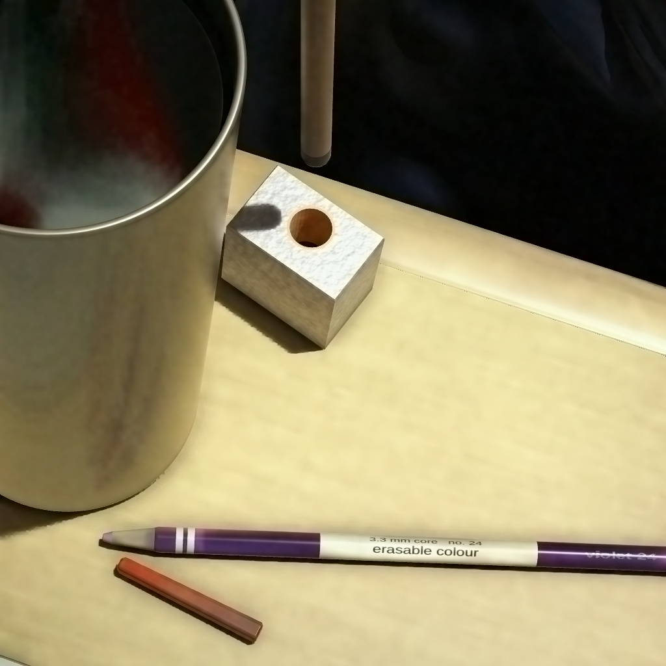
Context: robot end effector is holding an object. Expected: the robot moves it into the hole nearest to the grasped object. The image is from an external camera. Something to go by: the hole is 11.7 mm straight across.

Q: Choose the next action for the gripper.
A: Tilt the object's rear end 3.9 degrees right, pivoting on its leading end. Shift the object 2.0 mm right and 3.9 mm towards the camera. Then push it straight in.
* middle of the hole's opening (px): [311, 227]
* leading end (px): [315, 155]
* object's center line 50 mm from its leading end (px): [317, 63]
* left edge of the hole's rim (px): [289, 224]
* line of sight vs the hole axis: 25.2 degrees
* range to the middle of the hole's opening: 62.7 cm
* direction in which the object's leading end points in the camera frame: [-0.01, 0.36, 0.93]
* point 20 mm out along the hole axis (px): [316, 196]
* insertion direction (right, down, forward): [-0.08, 0.38, 0.92]
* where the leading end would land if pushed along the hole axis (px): [305, 213]
